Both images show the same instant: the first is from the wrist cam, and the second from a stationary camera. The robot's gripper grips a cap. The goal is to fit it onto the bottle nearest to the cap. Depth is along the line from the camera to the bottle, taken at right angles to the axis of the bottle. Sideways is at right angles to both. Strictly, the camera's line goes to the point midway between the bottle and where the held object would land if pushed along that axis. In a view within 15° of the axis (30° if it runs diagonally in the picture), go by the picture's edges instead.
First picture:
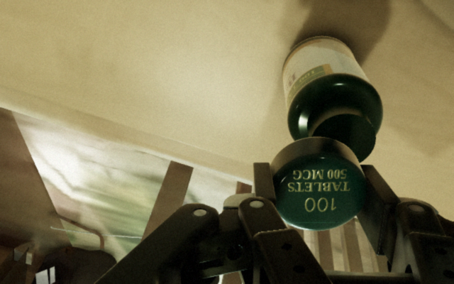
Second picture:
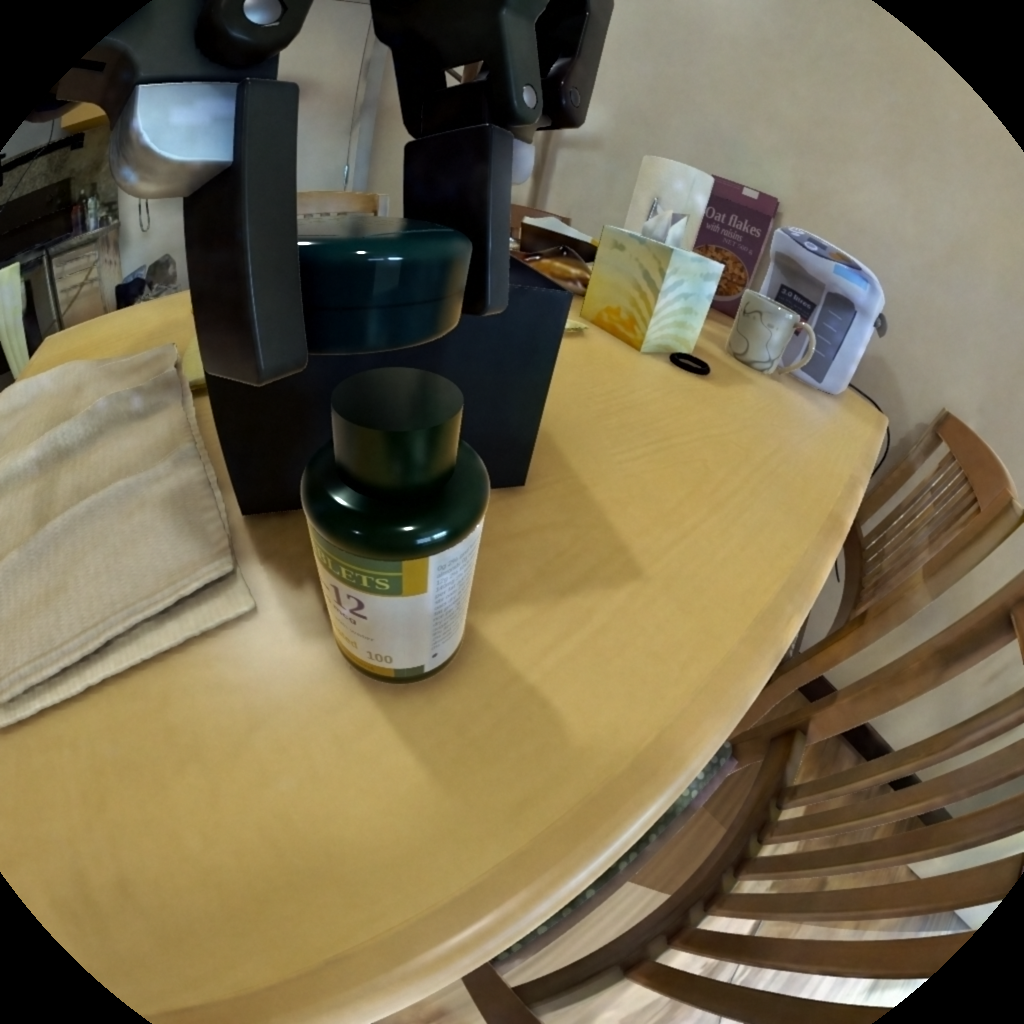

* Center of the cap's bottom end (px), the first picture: (313, 174)
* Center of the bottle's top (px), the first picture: (342, 142)
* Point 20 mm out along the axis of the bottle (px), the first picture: (351, 165)
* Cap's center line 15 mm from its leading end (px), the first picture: (317, 196)
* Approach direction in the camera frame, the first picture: [0.09, -0.51, 0.86]
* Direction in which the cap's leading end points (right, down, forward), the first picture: [0.08, -0.52, 0.85]
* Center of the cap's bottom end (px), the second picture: (348, 312)
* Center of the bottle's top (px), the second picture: (397, 394)
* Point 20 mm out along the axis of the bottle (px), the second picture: (402, 312)
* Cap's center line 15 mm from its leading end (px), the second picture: (352, 229)
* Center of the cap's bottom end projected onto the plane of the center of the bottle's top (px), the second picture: (349, 426)
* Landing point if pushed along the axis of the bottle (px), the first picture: (307, 146)
